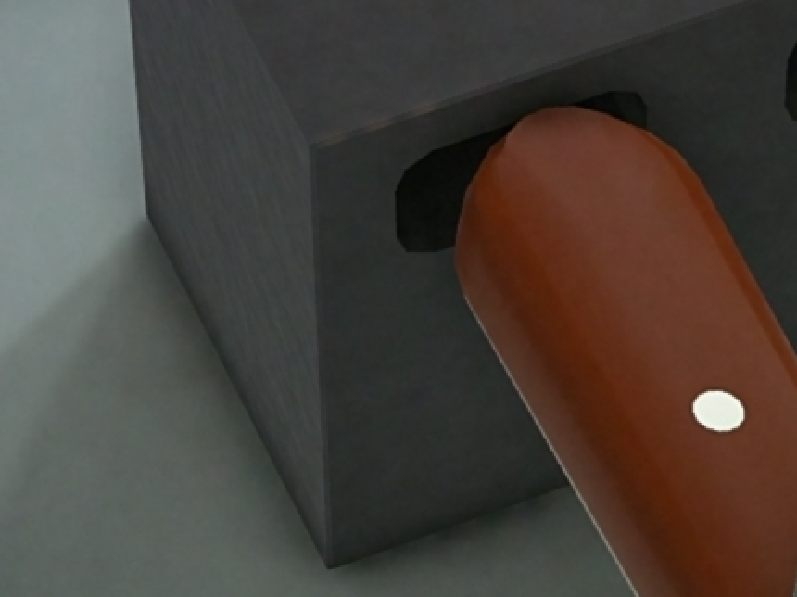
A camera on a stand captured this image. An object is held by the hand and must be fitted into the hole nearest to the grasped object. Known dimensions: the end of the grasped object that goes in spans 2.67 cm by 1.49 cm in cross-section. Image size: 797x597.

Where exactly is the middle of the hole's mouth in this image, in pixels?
(521, 172)
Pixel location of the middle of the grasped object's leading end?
(535, 155)
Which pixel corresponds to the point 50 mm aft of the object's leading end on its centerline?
(735, 512)
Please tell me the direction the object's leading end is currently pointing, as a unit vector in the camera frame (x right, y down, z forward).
[-0.41, -0.73, 0.55]
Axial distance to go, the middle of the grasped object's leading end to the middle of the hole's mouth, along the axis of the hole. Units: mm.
1.1 mm
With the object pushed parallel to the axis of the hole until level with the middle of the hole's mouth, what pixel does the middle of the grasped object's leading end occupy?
(531, 148)
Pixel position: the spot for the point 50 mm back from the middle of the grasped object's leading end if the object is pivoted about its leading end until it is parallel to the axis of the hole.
(736, 508)
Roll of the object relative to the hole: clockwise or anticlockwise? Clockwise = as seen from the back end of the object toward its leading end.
Clockwise
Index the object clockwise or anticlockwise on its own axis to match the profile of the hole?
Anticlockwise
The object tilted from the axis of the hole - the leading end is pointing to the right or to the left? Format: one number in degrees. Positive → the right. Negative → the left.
0
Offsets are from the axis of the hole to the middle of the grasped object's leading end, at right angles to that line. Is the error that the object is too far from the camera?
No
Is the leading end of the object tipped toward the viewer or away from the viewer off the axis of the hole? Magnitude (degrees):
Toward, 1°
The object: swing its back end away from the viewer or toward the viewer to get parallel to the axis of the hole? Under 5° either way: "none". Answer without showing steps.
none
